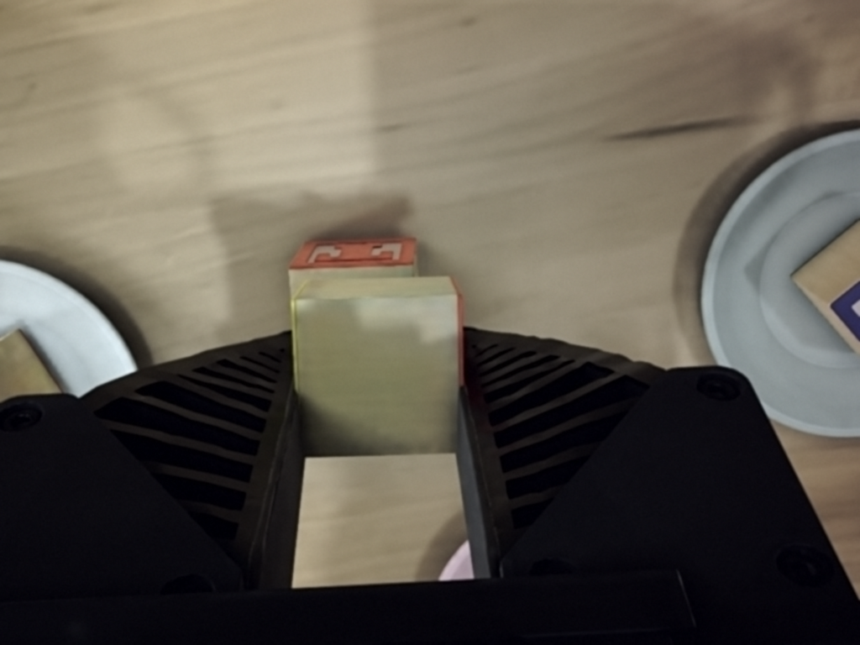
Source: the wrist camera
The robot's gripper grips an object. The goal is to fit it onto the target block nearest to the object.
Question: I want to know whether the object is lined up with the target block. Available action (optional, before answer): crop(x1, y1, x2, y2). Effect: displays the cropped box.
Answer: crop(200, 120, 550, 470)
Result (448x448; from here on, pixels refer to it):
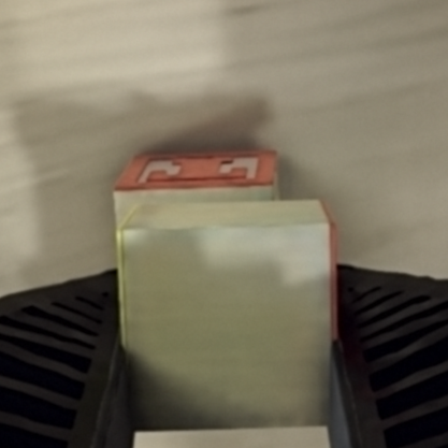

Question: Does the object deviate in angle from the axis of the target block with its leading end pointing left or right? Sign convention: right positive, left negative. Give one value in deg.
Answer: -1

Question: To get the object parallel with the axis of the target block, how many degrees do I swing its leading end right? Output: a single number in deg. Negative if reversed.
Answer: 1

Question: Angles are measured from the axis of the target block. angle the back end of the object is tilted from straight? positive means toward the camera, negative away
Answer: +7°

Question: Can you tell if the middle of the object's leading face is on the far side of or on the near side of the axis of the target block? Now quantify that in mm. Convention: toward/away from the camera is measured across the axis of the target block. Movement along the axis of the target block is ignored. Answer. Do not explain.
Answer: Near side, 6 mm

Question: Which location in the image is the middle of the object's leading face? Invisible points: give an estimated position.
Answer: (232, 291)

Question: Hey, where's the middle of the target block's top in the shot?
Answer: (197, 264)

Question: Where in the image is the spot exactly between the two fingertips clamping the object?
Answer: (230, 267)

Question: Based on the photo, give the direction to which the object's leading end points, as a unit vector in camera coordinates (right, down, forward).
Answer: [-0.03, -0.16, 0.99]

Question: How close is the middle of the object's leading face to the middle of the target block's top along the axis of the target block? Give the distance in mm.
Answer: 29 mm

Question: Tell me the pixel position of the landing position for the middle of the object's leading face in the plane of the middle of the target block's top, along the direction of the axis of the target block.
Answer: (242, 243)
